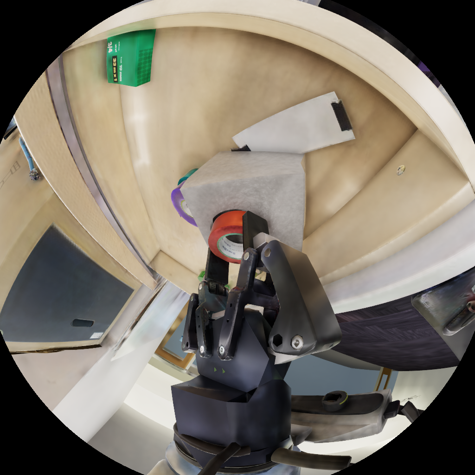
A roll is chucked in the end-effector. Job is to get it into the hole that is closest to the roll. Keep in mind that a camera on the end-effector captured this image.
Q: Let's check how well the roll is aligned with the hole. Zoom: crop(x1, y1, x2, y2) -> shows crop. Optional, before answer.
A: crop(200, 150, 310, 260)
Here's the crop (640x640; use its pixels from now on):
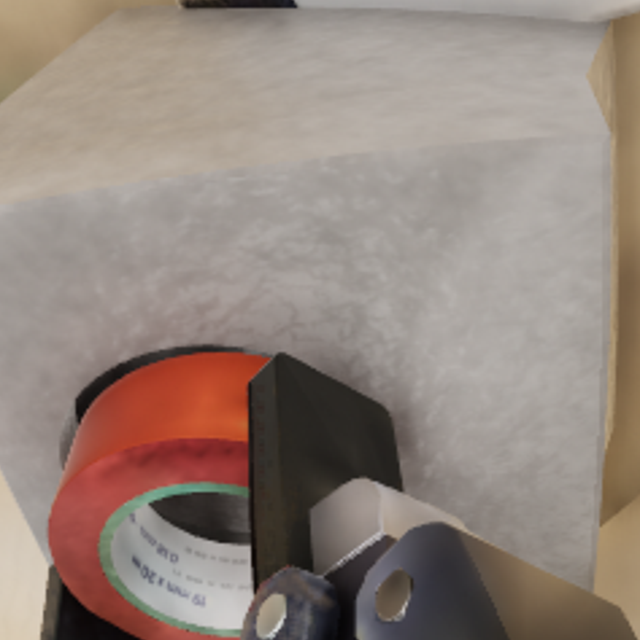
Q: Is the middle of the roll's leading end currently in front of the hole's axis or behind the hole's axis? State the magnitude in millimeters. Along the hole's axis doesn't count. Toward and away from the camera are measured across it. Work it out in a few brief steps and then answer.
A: Leading end at [232, 477], hole at [219, 474]
Gap along the axis ≈ 0.9 mm
Pushed straight in, it lands at [233, 473]
Its miss has a component of 3.0 px toward the viewer
Scale that way ≈ 4.28 px/mm
Offset = 3.0 / 4.28 = 0.7 mm
=> In front, 0.7 mm
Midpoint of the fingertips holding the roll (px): [206, 473]
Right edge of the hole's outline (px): [381, 502]
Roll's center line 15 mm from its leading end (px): [221, 547]
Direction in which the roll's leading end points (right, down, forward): [0.12, -0.73, 0.67]
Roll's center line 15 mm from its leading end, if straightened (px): [221, 547]
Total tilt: 0°
